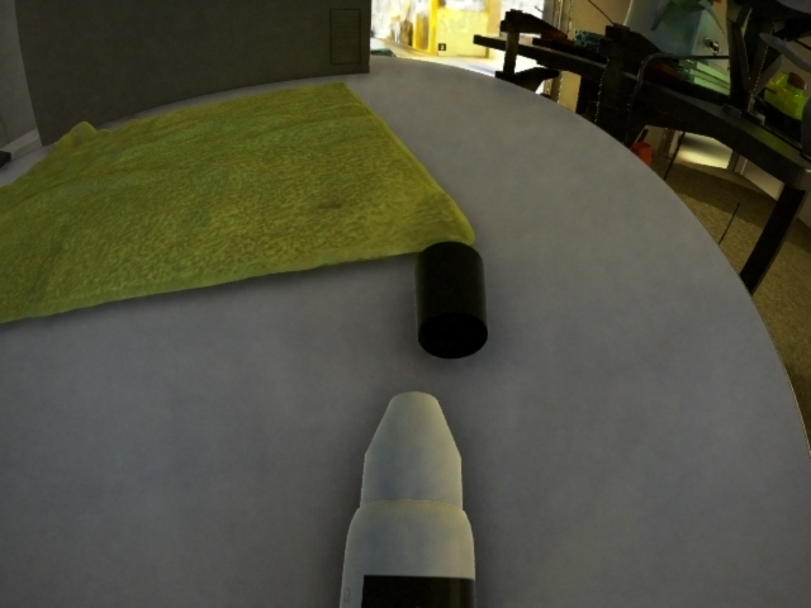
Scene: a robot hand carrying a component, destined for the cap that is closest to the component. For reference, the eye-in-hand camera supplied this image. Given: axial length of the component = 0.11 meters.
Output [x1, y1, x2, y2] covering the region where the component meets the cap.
[140, 138, 610, 608]
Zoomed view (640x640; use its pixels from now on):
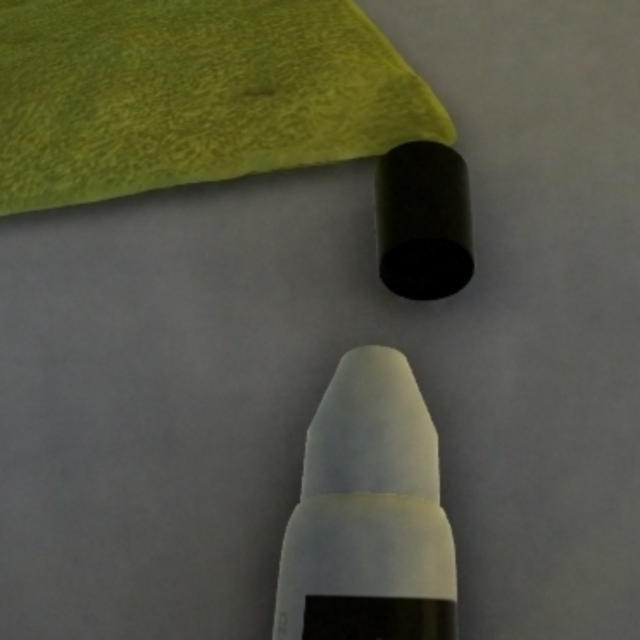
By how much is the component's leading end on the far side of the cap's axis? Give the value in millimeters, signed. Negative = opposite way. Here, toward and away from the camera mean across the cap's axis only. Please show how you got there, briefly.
Leading end at [374, 363], cap at [426, 269]
Gap along the axis ≈ 20.5 mm
Pushed straight in, it lands at [378, 244]
Its miss has a component of 26.5 px to the near side
Scale that way ≈ 4.56 px/mm
Offset = 26.5 / 4.56 = 5.8 mm
So: -5.8
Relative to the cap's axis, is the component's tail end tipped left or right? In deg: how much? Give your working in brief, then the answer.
Leading end at [374, 363]
30 mm back along its center line: [366, 618]
If it were straight, that would be at [363, 617]
The difference has a component of 3.0 px right
At about 10.54 px/mm, that's 3.0 / 10.54 = 0.3 mm
Its tail end leans asin(0.3 / 30) = 1° that way, so its leading end points left
So: 1° right
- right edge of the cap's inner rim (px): [473, 268]
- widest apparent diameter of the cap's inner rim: 94 px
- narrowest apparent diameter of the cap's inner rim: 63 px
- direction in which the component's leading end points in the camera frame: [0.04, -0.68, 0.73]
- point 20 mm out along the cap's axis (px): [432, 382]
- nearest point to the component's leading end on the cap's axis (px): [432, 386]
